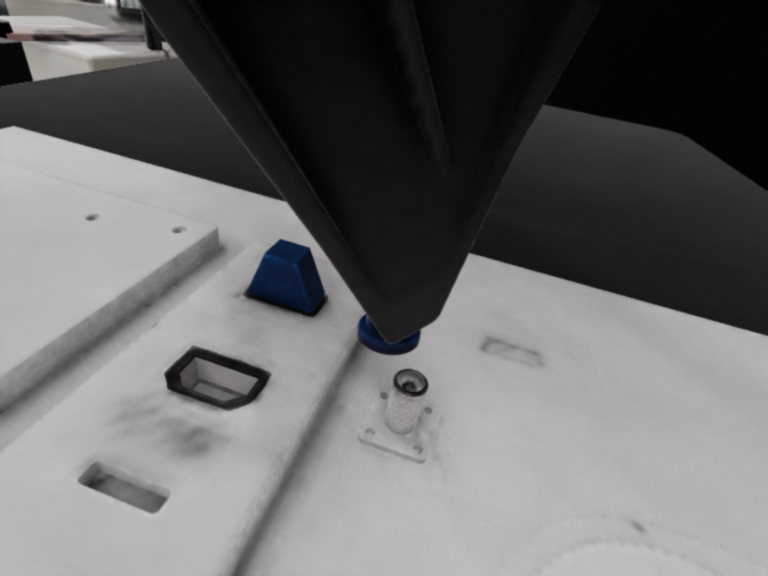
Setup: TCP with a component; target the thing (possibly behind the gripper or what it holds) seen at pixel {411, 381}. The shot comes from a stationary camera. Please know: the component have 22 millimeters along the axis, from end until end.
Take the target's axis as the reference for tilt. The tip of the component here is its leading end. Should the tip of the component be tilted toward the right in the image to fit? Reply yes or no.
no
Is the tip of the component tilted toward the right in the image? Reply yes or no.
yes
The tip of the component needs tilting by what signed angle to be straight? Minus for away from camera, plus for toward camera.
-8°
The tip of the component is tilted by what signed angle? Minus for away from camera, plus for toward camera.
+8°
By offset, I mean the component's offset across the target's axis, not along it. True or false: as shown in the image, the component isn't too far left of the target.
False
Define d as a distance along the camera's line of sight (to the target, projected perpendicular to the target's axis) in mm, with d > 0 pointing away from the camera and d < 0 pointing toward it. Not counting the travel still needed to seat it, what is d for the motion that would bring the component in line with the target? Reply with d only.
-3
